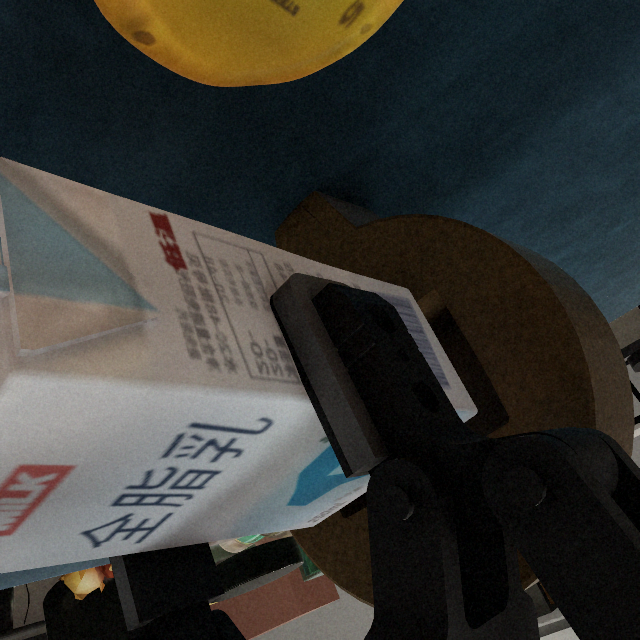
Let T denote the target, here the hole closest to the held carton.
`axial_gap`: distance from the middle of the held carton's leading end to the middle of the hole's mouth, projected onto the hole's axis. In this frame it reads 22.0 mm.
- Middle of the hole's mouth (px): (387, 409)
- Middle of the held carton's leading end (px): (360, 411)
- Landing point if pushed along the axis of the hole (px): (403, 408)
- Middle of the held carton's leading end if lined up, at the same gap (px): (343, 412)
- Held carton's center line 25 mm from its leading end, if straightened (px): (299, 415)
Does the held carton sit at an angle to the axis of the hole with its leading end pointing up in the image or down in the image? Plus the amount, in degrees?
4° down
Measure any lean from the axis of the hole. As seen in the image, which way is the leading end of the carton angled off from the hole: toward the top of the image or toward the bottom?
bottom
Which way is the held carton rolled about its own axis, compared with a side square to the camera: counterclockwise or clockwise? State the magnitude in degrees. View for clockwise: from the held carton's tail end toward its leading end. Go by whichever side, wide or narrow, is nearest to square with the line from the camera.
34° counterclockwise
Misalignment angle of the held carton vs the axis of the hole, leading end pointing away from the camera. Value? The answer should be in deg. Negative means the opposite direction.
-1
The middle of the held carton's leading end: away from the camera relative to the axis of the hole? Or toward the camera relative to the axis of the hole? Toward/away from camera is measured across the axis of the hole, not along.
Toward
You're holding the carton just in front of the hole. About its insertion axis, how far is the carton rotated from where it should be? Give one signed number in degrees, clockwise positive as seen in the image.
-3°
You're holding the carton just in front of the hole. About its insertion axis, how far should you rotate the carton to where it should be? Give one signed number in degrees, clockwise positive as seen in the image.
+3°
